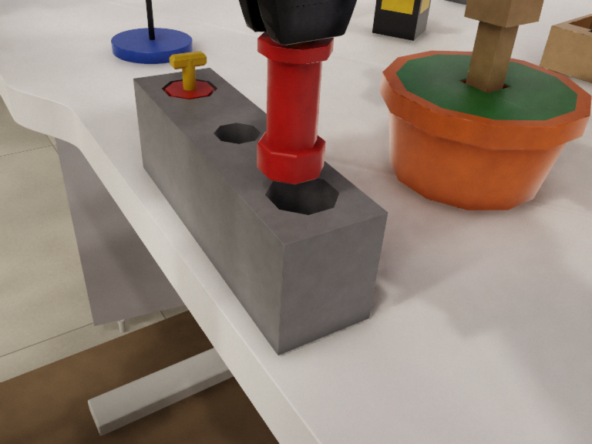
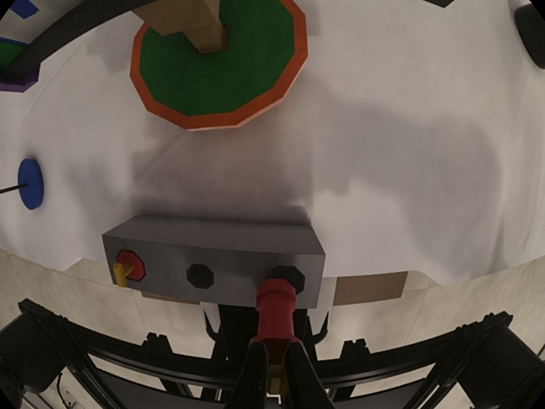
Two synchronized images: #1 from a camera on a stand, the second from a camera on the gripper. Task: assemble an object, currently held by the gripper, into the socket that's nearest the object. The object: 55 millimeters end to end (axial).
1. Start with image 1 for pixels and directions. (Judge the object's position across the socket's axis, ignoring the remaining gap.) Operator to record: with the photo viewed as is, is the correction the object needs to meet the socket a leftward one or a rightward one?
Rightward
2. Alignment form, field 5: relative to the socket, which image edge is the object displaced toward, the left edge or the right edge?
Left edge
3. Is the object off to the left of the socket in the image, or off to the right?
It's off to the left.
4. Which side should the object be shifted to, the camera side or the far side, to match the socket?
The camera side, 2.9 mm.
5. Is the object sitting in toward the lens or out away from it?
out
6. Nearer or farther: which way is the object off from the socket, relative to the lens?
Farther
